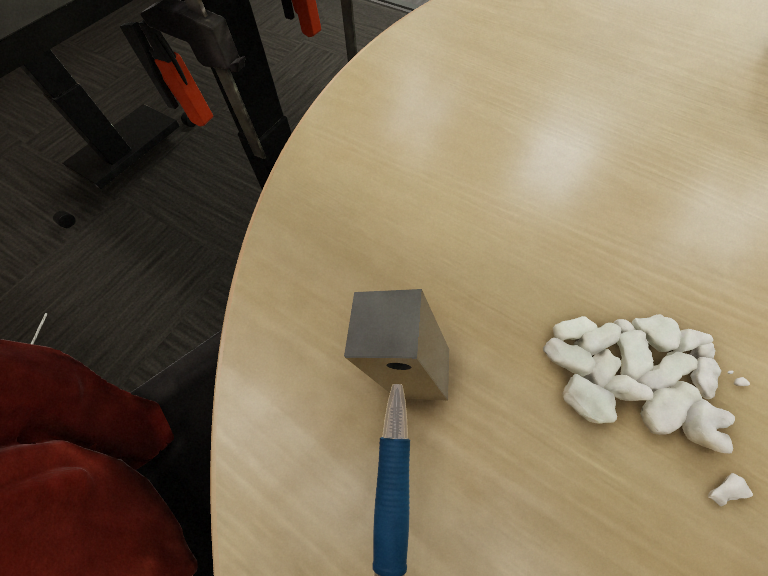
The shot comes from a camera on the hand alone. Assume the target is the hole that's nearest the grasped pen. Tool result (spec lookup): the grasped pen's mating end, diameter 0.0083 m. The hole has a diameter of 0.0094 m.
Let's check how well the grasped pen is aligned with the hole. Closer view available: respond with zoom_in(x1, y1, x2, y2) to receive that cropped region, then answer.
zoom_in(350, 310, 500, 460)
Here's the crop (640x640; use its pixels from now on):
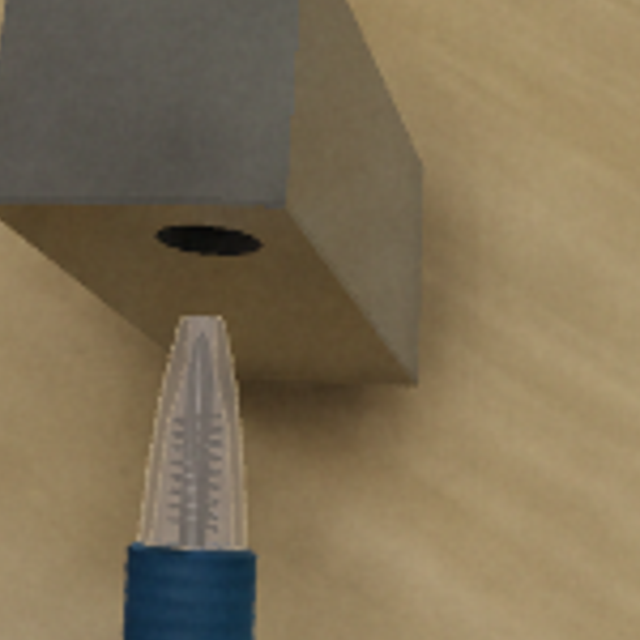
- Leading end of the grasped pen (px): (202, 316)
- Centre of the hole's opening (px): (208, 240)
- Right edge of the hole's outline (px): (262, 246)
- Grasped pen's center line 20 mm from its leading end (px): (193, 568)
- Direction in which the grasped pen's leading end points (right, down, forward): [0.05, -0.95, 0.30]
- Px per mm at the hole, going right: 11.5
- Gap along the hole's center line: 6.5 mm
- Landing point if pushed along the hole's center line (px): (209, 241)
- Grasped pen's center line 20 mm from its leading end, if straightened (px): (180, 567)
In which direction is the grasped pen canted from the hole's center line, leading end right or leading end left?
Left
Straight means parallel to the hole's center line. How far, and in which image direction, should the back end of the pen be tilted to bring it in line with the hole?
3.2° to the left
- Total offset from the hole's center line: 0.3 mm
